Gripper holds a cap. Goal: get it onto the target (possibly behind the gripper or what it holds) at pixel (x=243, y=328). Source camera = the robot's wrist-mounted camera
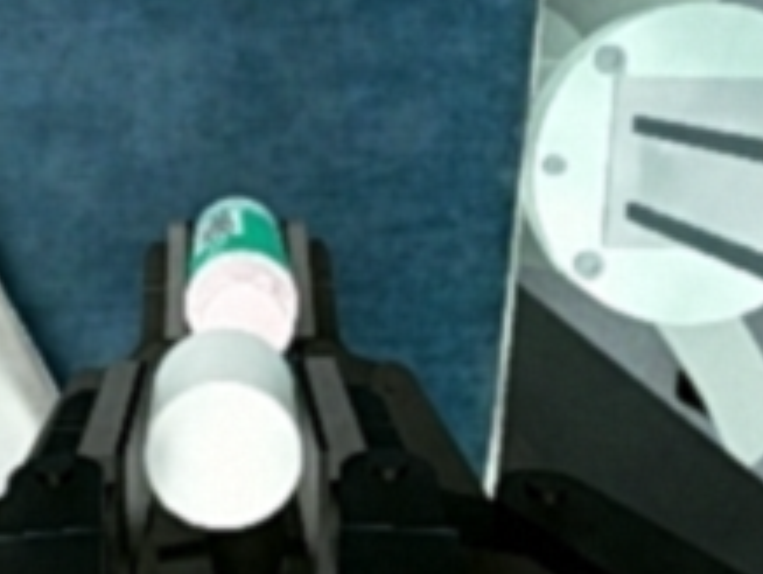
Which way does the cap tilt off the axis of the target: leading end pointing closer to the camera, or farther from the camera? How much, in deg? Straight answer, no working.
2° closer
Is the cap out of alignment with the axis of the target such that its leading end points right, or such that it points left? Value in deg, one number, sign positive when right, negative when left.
1
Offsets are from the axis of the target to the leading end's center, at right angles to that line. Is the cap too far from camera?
Yes
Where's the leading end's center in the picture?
[223, 394]
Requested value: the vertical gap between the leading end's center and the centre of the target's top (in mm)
24.5
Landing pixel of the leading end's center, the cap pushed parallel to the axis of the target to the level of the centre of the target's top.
[222, 348]
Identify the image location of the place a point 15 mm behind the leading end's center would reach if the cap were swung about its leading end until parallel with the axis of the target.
[225, 429]
